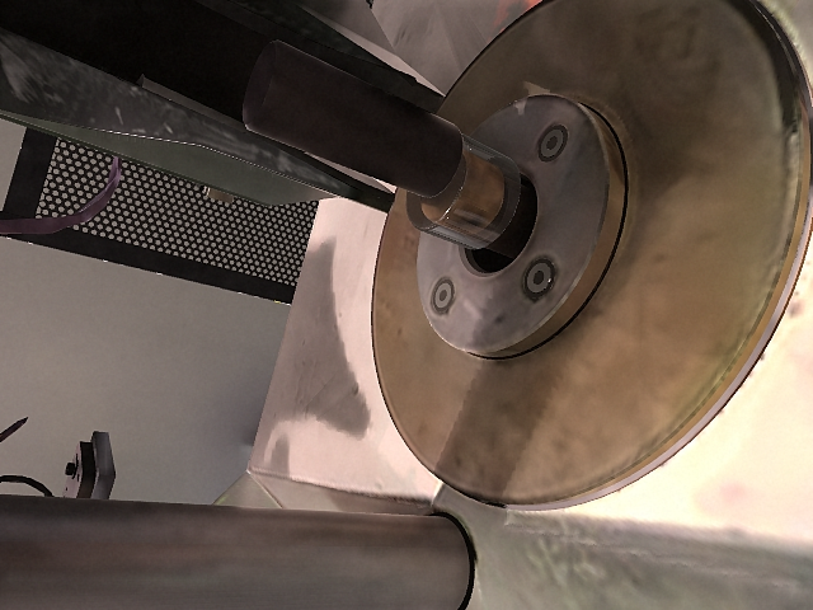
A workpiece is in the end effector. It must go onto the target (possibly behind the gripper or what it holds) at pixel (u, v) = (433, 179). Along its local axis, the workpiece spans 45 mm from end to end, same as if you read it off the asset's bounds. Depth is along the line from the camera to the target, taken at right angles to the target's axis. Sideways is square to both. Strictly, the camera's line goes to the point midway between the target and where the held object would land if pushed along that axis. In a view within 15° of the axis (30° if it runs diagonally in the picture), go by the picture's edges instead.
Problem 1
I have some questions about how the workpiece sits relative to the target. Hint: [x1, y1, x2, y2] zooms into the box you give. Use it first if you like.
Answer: [150, 0, 550, 400]
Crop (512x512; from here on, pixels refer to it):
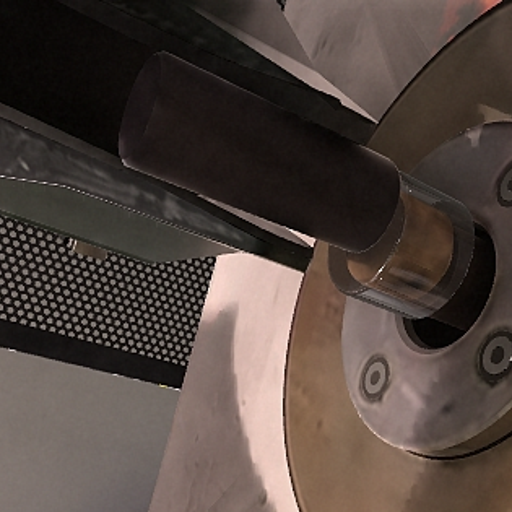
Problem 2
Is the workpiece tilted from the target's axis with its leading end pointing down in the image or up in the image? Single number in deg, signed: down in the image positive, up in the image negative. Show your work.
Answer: Leading end at (371, 206)
30 mm back along its center line: (225, 144)
If it were straight, that would be at (226, 140)
The difference has a component of 4.3 px down in the image
At about 6.34 px/mm, that's 4.3 / 6.34 = 0.7 mm
Its back end leans asin(0.7 / 30) = 1° that way, so its leading end points up in the image
Final answer: -1
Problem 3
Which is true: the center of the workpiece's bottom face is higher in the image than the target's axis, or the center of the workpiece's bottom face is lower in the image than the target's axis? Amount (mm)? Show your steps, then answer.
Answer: Leading end at (371, 206), target at (363, 229)
Gap along the axis ≈ 0.6 mm
Pushed straight on, it lands at (373, 208)
Its miss has a component of 24.3 px up in the image
Scale that way ≈ 5.56 px/mm
Offset = 24.3 / 5.56 = 4.4 mm
Final answer: higher, 4.4 mm
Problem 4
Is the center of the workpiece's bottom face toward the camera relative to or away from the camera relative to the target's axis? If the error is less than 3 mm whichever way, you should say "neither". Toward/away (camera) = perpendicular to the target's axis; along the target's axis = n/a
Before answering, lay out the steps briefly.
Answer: Leading end at (371, 206), target at (363, 229)
Gap along the axis ≈ 0.6 mm
Pushed straight on, it lands at (373, 208)
Its miss has a component of 0.6 px toward the camera
Scale that way ≈ 2.81 px/mm
Offset = 0.6 / 2.81 = 0.2 mm
Final answer: neither
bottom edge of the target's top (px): (336, 290)
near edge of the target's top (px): (396, 245)
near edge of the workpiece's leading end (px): (395, 217)
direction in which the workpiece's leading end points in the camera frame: [0.82, 0.21, 0.53]
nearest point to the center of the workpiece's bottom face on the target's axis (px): (360, 228)
